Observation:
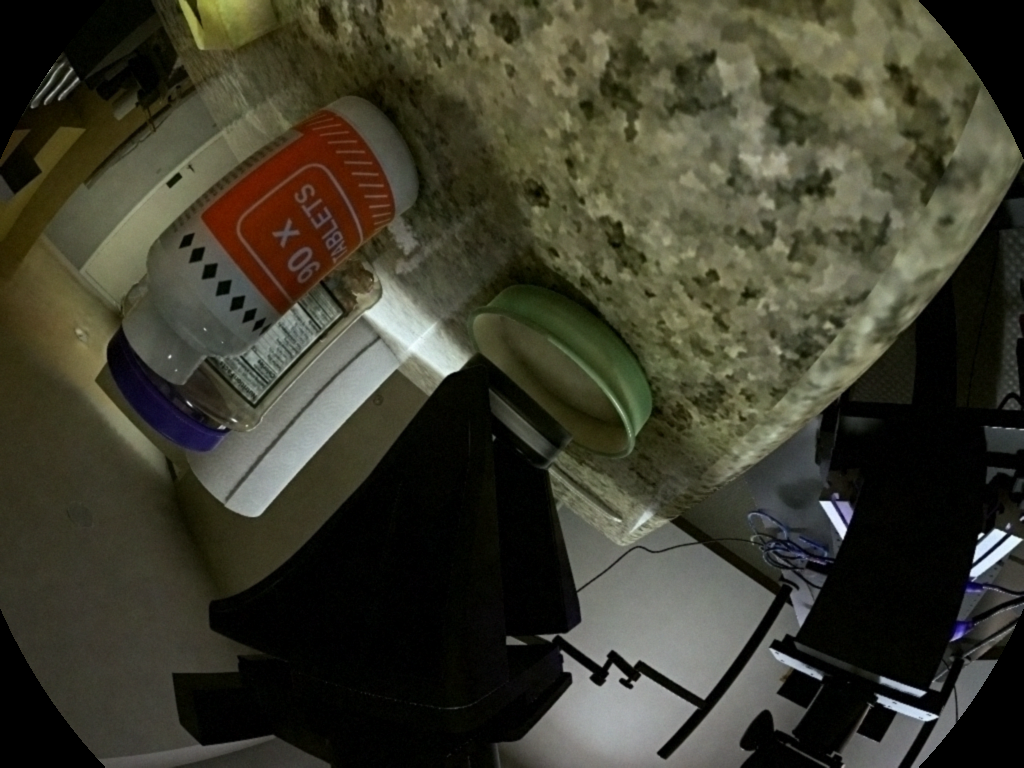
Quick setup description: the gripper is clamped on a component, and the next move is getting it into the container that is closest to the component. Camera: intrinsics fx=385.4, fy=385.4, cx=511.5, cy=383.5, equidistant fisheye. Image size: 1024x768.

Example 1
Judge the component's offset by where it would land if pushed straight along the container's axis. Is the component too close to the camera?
Yes.

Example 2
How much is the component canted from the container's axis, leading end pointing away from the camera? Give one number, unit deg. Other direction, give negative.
-16

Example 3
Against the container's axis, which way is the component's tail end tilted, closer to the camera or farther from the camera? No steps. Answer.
Farther
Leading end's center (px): (525, 393)
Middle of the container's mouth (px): (543, 391)
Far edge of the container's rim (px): (525, 409)
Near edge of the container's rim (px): (572, 360)
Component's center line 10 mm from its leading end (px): (504, 417)
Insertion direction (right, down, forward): [0.65, -0.71, 0.28]
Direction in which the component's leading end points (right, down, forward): [0.67, -0.74, 0.01]
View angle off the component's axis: 89°
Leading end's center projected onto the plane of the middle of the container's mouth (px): (543, 373)
